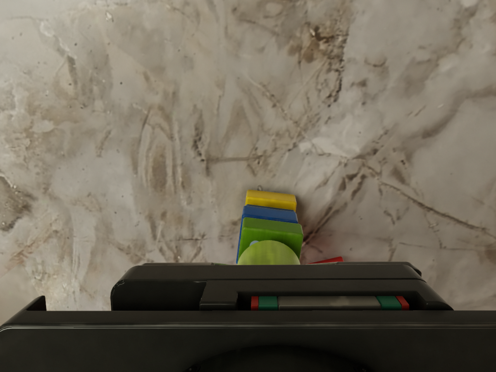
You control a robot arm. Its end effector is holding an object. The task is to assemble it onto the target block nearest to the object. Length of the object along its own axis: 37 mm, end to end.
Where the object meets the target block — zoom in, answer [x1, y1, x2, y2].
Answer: [200, 210, 330, 340]
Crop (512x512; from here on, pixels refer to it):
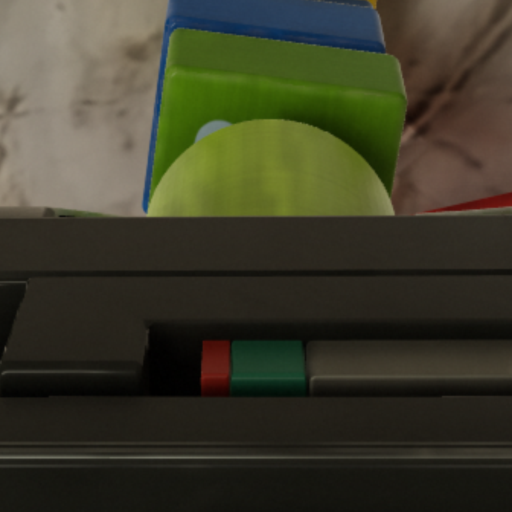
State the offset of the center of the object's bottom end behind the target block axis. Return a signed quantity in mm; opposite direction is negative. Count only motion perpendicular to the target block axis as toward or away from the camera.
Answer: 0
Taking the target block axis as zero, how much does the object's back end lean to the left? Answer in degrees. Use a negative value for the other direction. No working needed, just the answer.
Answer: 0
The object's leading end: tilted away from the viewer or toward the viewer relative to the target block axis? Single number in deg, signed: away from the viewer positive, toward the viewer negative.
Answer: +9
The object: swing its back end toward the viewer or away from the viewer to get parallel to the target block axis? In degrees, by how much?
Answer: 9 deg away
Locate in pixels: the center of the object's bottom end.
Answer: [270, 238]
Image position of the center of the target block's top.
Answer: [270, 192]
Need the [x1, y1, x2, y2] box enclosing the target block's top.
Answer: [140, 66, 407, 312]
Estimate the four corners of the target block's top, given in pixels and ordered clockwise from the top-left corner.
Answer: [164, 66], [407, 95], [372, 312], [140, 285]
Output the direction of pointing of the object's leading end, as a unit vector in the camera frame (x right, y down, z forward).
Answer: [0.04, -0.15, 0.99]
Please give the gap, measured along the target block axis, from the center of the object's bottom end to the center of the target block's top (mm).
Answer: 11
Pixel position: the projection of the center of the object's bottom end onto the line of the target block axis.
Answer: [271, 237]
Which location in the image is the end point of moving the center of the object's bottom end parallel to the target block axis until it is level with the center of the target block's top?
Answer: [269, 194]
